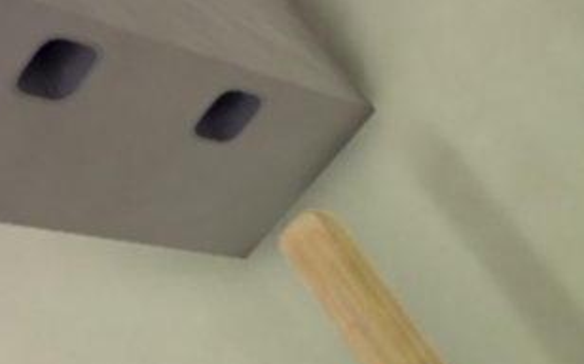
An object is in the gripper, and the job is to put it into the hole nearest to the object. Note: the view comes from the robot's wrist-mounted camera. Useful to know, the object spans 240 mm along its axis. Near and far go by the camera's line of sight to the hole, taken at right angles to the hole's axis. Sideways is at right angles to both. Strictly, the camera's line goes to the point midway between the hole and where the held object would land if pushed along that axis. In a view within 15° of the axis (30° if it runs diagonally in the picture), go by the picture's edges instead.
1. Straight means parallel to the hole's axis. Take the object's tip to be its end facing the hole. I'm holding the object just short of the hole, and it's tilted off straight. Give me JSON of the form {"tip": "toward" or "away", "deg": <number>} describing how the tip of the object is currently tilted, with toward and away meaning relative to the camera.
{"tip": "toward", "deg": 2}

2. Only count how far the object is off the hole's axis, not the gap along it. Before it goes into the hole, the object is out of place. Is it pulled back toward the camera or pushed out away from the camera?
Pulled back
